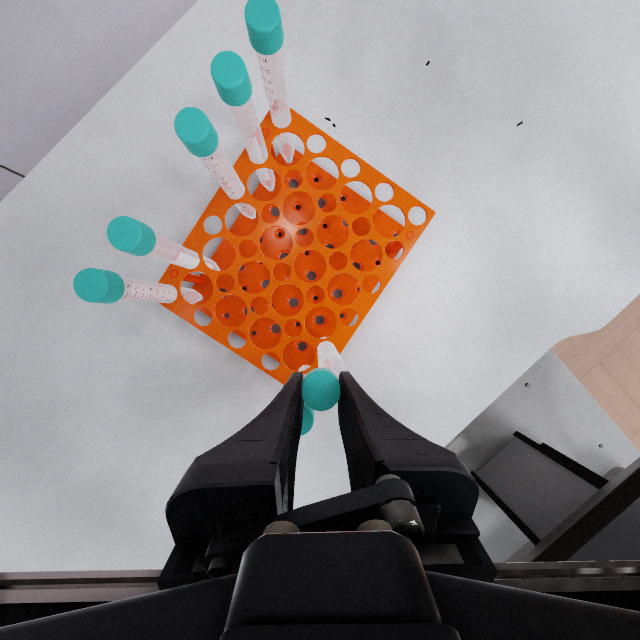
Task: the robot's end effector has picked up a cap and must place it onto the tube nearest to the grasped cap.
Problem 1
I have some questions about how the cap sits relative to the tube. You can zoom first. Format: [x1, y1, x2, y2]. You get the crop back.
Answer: [280, 330, 380, 430]
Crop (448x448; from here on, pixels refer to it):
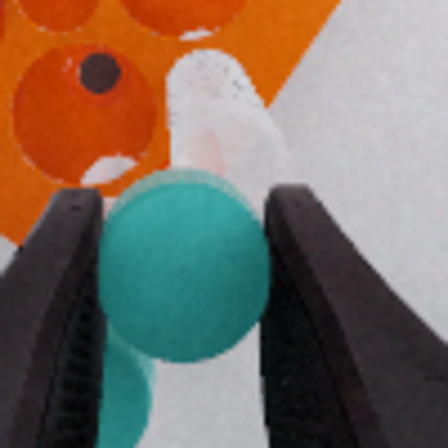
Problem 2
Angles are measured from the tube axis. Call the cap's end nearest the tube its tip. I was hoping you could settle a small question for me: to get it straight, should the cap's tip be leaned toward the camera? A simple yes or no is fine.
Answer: Yes
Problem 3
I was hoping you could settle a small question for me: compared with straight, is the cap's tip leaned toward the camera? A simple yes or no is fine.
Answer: No
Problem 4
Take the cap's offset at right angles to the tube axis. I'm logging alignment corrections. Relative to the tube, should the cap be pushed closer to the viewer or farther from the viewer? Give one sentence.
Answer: It should be pushed closer to the viewer.
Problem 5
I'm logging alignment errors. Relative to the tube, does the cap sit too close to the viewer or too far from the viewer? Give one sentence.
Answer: It sits too far from the viewer.
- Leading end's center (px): [182, 253]
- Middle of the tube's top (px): [233, 177]
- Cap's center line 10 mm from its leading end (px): [183, 272]
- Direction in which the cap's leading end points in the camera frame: [-0.01, 0.11, 0.99]
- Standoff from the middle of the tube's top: 11 mm
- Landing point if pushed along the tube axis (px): [180, 224]
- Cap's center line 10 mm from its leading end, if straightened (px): [183, 286]
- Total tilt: 9 deg
